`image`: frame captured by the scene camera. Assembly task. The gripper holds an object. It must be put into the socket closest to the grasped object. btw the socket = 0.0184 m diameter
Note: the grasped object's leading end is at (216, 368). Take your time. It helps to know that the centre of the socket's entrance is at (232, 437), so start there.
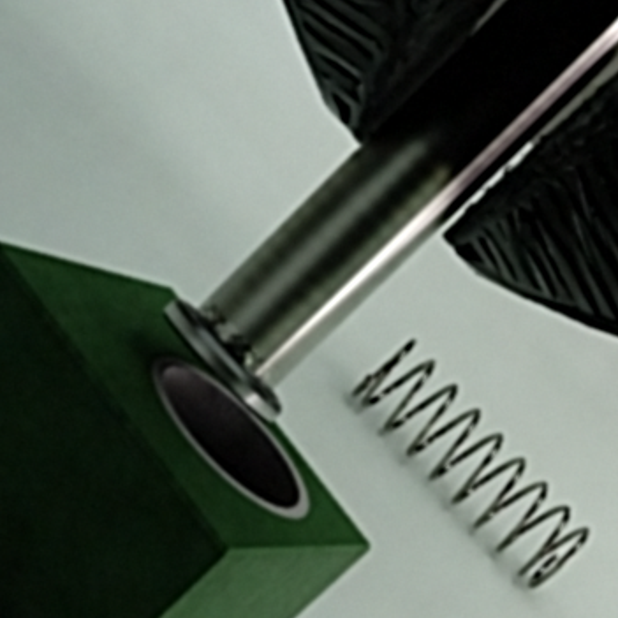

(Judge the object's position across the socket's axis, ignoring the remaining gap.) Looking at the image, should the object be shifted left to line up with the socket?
No

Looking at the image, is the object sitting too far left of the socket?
Yes

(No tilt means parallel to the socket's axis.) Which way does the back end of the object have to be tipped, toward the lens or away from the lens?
Toward the lens

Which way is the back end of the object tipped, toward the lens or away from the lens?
Away from the lens

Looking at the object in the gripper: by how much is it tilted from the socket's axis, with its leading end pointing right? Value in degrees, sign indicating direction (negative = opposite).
-1
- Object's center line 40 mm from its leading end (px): (521, 68)
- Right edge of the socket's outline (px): (297, 503)
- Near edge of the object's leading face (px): (210, 372)
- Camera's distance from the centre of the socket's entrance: 16.6 cm
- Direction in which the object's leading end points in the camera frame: [-0.73, 0.66, 0.18]
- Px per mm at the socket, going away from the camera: 3.1
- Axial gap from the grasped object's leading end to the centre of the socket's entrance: 3.5 mm
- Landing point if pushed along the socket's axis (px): (191, 393)
